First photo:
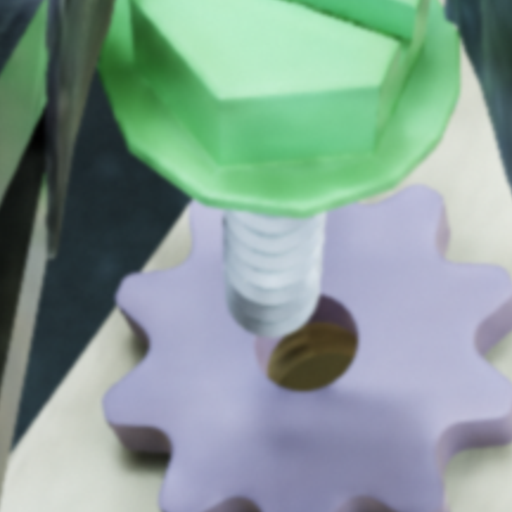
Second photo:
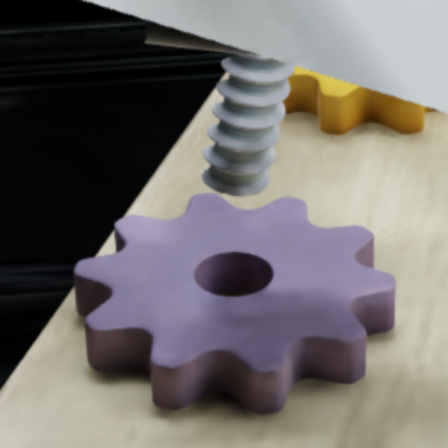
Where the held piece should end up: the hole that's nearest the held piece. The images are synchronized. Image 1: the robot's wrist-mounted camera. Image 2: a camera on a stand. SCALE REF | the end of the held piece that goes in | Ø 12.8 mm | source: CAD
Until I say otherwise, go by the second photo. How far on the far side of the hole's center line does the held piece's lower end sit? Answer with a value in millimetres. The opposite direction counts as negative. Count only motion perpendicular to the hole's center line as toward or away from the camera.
-4.0
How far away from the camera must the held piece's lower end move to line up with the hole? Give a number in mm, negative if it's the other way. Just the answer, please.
4.0
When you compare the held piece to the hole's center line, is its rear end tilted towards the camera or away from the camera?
away
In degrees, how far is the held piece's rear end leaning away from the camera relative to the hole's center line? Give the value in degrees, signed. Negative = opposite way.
2.3
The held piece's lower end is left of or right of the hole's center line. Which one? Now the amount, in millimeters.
0.5 mm right
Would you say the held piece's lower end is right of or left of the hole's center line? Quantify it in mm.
0.5 mm right
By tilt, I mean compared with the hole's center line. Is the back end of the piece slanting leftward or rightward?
It slants rightward.
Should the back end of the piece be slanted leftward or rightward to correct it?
It should be slanted leftward.
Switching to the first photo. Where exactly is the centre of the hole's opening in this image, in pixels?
(305, 340)
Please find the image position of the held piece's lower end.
(271, 296)
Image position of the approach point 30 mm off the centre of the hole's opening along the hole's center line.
(258, 222)
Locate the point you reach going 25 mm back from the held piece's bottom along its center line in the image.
(275, 186)
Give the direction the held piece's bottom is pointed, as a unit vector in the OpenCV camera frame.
[0.01, 0.64, 0.77]
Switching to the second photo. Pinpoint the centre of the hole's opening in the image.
(233, 273)
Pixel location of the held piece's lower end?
(234, 183)
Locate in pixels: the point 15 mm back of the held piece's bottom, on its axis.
(252, 100)
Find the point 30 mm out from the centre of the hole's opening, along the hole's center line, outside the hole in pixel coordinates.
(229, 116)
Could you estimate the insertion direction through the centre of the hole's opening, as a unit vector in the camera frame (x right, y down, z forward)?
[0.03, 0.90, 0.44]
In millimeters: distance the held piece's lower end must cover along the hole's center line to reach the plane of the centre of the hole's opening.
19.9 mm
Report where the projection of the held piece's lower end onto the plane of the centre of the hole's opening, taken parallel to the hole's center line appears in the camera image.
(237, 286)
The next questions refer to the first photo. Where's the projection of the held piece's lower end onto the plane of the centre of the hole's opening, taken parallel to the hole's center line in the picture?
(302, 370)
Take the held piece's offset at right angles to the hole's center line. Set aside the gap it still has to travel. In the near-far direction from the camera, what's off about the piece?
It's too near the camera.
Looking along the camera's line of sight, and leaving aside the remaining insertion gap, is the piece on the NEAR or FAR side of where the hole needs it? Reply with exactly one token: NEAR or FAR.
NEAR
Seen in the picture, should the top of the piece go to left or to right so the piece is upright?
left
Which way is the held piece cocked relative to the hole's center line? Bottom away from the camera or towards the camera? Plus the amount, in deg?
5.0° away
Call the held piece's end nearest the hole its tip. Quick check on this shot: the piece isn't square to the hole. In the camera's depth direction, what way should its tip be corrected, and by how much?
Toward the camera, 5.0°
